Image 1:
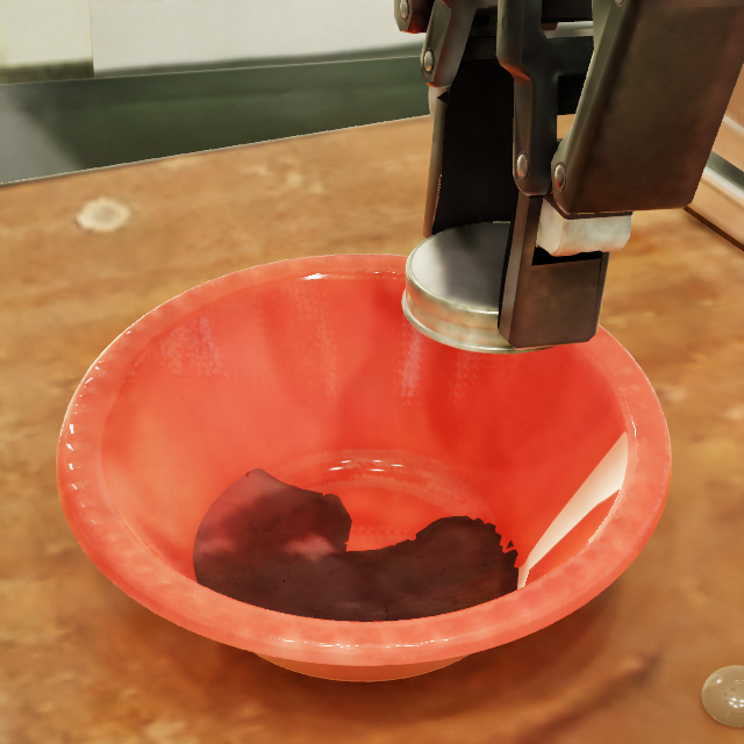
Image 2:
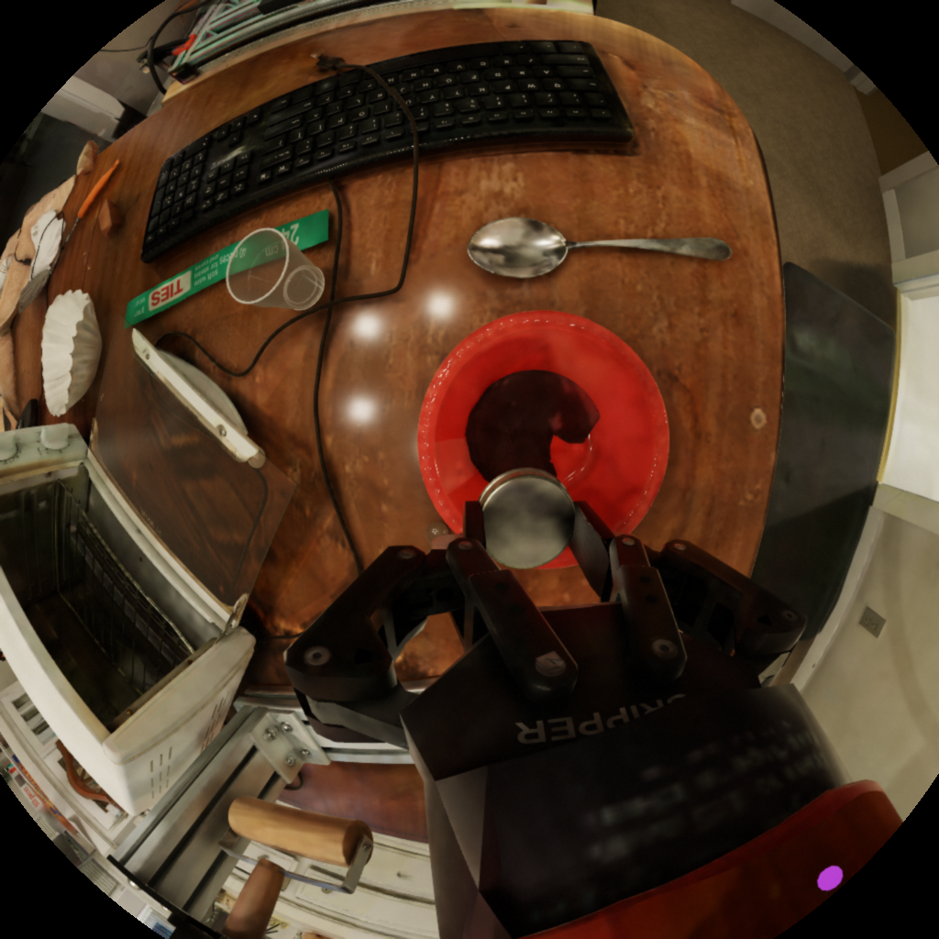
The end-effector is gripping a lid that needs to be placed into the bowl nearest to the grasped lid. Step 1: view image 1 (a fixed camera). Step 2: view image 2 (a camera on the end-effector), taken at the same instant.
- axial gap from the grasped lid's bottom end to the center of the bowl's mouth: 40.6 mm
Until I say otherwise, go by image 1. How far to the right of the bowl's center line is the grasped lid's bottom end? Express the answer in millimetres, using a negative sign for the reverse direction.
31.2
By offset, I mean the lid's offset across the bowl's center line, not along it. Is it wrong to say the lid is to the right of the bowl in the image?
No
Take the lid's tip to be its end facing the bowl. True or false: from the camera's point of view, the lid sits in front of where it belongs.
True
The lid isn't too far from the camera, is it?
No, it isn't.
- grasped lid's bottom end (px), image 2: (524,516)
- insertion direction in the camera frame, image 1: [-0.01, 0.76, 0.65]
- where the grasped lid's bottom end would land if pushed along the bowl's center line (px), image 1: (492,438)
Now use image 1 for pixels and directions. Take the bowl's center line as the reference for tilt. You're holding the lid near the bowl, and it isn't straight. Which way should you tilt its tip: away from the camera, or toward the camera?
away
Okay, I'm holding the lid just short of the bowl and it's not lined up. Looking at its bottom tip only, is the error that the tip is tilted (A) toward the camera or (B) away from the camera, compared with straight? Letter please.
A
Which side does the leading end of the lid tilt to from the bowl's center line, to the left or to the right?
right
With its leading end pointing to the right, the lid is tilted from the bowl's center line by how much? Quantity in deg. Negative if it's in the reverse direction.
2
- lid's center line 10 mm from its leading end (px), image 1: (501,267)
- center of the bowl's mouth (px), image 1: (362,429)
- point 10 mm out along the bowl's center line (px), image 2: (550,446)
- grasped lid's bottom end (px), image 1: (500,305)
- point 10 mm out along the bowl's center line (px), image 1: (362,397)
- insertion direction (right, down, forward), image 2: [0.12, -0.18, 0.98]
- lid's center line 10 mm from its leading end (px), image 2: (527,523)
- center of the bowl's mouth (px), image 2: (548,444)
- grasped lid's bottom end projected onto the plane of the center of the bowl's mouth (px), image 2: (522,494)
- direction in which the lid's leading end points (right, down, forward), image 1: [0.01, 0.85, 0.52]
